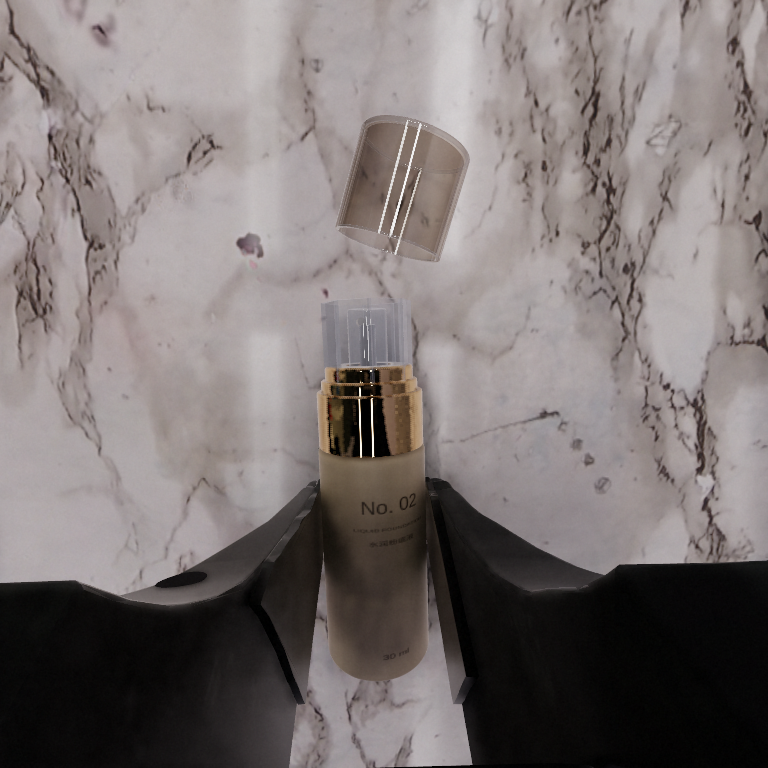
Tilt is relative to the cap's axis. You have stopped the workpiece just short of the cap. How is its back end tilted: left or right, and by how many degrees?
Right, 18°

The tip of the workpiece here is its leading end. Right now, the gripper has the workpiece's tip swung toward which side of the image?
Left

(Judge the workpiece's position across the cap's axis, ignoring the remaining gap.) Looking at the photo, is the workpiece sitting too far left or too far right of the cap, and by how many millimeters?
Too far left, 1.6 mm

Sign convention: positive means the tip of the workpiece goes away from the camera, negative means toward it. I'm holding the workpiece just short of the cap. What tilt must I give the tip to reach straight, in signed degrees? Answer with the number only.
-4
